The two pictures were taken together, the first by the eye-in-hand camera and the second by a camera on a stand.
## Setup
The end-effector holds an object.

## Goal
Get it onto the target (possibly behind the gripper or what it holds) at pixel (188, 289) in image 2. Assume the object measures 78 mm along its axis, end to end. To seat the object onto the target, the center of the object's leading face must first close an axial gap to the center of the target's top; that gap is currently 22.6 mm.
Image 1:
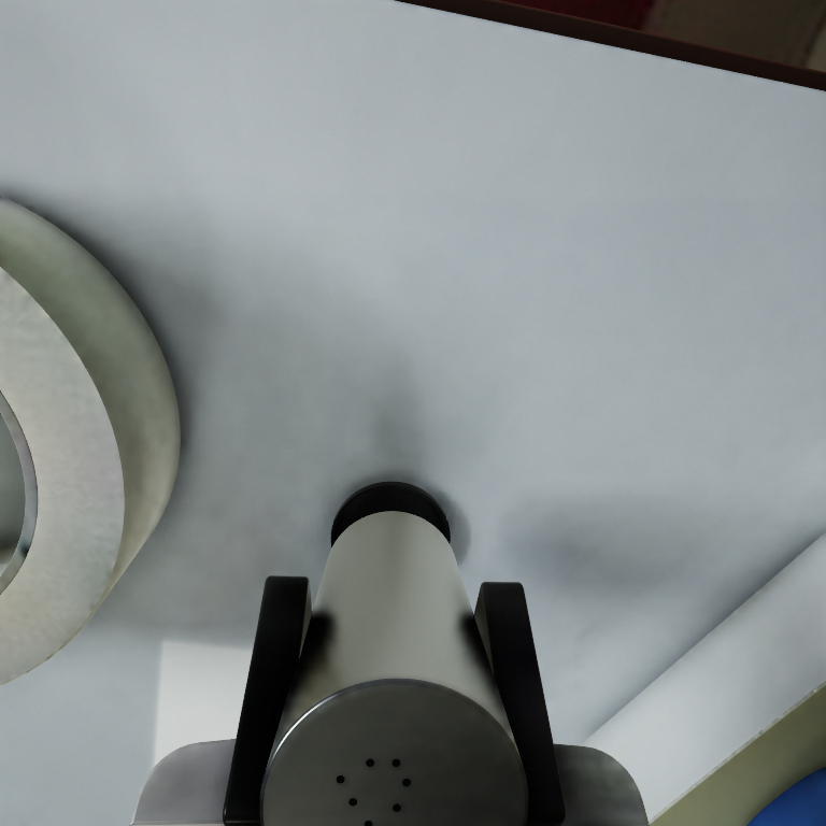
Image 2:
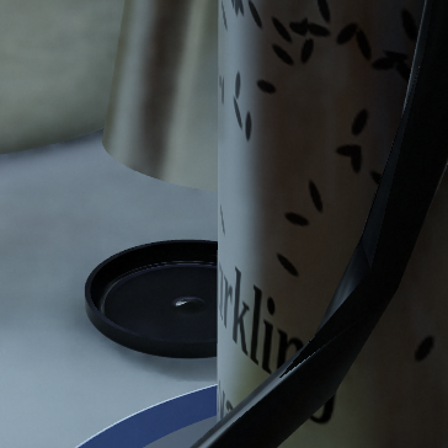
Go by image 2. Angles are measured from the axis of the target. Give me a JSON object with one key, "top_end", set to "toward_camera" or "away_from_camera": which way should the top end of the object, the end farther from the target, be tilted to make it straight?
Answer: {"top_end": "toward_camera"}
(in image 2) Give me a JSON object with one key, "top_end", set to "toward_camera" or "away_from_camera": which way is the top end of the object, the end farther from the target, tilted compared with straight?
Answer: {"top_end": "away_from_camera"}
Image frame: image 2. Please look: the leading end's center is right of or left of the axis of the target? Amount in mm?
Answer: 2.2 mm right
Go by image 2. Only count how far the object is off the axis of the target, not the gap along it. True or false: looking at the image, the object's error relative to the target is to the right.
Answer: True
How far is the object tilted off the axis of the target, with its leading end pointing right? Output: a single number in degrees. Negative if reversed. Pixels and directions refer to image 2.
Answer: -9
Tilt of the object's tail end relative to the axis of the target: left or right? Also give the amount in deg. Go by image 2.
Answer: 9 deg right
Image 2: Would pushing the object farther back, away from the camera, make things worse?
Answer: Yes
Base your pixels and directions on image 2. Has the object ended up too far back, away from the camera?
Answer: Yes
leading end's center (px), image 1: (391, 576)
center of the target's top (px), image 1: (390, 539)
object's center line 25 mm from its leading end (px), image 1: (392, 620)
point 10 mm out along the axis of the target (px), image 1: (390, 559)
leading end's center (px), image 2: (203, 155)
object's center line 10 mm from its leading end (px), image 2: (213, 94)
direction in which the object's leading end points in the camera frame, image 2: [-0.14, 0.93, 0.34]
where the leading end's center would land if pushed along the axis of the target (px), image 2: (202, 283)
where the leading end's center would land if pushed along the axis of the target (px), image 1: (391, 530)
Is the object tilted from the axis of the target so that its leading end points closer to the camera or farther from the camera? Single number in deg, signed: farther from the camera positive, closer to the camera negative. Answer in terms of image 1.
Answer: 12
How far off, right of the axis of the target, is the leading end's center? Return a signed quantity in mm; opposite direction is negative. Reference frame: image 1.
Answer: 0.1
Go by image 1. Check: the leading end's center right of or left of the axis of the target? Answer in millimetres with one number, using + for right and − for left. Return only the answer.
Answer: 0.1
